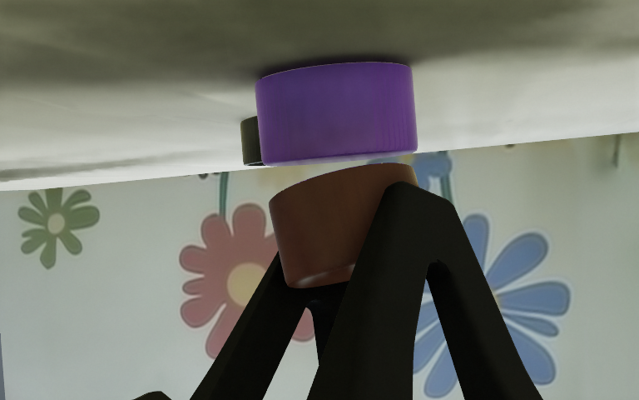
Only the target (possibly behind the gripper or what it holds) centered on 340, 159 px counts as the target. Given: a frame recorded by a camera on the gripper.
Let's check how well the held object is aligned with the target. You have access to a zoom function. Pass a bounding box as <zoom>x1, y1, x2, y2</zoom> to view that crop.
<zoom>210, 30, 530, 350</zoom>
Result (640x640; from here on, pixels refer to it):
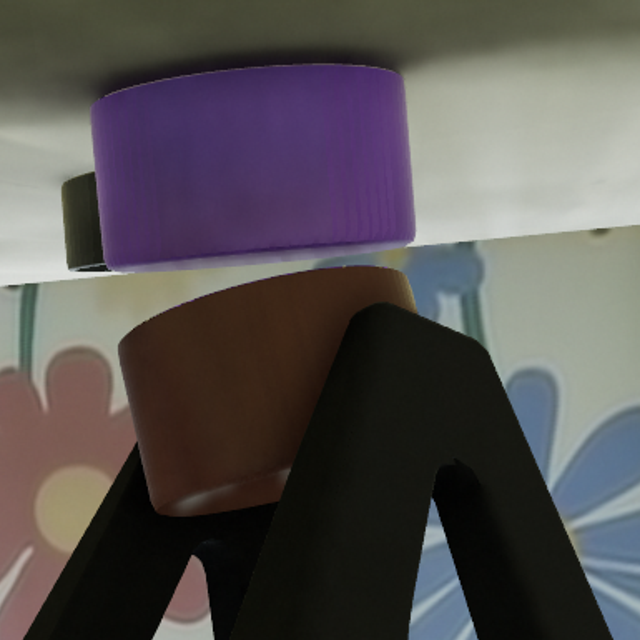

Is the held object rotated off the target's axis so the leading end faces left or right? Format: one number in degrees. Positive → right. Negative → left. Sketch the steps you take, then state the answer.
Leading end at x=262, y=316
10 mm back along its center line: x=286, y=413
If it were straight, that would be at x=271, y=417
The difference has a component of 15.1 px right
At about 10.2 px/mm, that's 15.1 / 10.2 = 1.5 mm
Its back end leans asin(1.5 / 10) = 9° that way, so its leading end points left
Answer: -9

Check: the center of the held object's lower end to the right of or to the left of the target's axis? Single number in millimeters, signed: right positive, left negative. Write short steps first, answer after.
Leading end at x=262, y=316, target at x=260, y=259
Gap along the axis ≈ 5.7 mm
Pushed straight on, it lands at x=257, y=258
Its miss has a component of 3.1 px left
Scale that way ≈ 10.03 px/mm
Offset = 3.1 / 10.03 = 0.3 mm
Answer: -0.3

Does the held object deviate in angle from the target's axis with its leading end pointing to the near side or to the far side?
Far side

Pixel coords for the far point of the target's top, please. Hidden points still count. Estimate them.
x=260, y=264

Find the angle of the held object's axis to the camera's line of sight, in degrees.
77

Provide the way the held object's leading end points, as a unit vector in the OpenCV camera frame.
[-0.23, -0.95, 0.21]

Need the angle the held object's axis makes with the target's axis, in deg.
16
